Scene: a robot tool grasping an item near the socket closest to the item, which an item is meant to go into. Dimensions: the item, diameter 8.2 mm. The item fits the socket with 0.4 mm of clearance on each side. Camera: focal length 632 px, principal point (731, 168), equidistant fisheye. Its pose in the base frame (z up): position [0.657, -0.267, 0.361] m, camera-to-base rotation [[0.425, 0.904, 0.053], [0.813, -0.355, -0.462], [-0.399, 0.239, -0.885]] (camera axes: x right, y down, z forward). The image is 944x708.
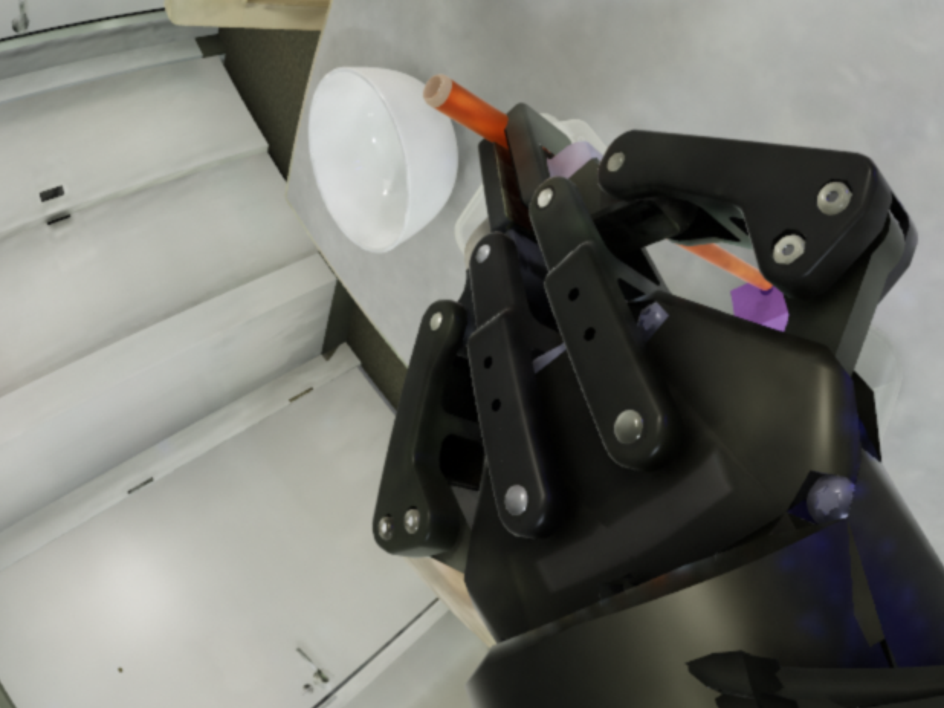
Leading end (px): (765, 283)
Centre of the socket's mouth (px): (766, 287)
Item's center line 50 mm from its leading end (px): (729, 262)
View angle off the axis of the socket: 39 deg
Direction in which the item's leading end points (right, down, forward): [0.39, 0.35, 0.85]
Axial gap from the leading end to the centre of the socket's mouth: 10.6 mm
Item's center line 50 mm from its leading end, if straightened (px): (708, 249)
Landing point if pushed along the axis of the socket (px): (776, 289)
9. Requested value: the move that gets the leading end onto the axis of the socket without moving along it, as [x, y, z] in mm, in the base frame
[-1.9, -6.1, -1.8]
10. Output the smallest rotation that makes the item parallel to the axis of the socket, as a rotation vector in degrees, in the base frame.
[9, -11, 8]
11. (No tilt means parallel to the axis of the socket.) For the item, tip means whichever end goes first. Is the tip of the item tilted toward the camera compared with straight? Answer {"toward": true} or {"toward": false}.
{"toward": false}
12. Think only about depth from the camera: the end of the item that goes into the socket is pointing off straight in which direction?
Away from the camera
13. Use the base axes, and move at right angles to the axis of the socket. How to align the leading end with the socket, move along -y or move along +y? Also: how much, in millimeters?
-y, 6.1 mm
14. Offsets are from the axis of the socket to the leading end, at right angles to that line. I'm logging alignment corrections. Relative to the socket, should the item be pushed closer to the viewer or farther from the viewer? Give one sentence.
It should be pushed farther from the viewer.
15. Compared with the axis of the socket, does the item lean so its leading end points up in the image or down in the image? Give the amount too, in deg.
Up, 1 deg
